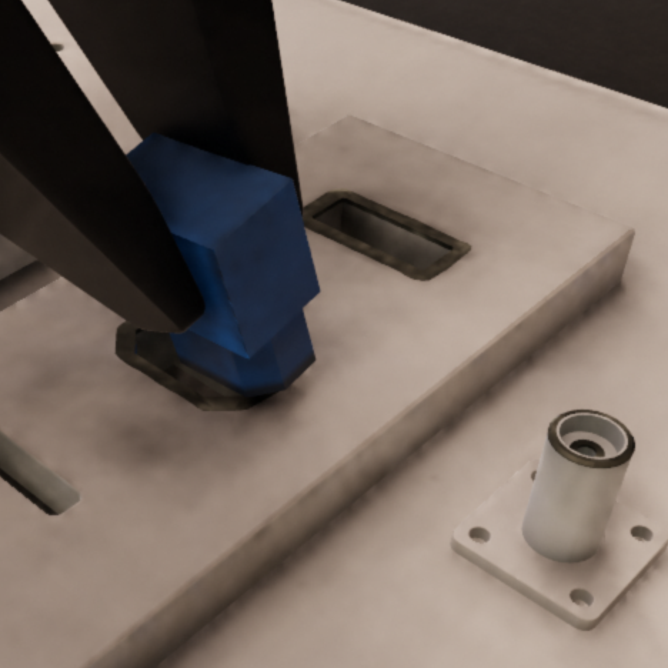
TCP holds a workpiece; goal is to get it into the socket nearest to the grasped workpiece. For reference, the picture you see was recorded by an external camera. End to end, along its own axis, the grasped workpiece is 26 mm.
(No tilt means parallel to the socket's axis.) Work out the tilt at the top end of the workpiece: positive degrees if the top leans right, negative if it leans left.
-14°
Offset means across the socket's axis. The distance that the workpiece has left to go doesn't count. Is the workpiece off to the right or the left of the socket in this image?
The right
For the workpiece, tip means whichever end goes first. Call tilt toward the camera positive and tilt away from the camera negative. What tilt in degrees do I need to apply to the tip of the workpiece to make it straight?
+5°
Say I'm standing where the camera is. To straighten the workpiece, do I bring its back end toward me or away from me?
Away
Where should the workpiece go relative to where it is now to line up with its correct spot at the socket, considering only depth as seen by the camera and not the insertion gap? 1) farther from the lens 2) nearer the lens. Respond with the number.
1
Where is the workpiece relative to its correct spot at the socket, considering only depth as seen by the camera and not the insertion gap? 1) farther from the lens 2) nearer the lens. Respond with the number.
2
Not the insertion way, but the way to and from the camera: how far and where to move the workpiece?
3.0 mm farther from the camera
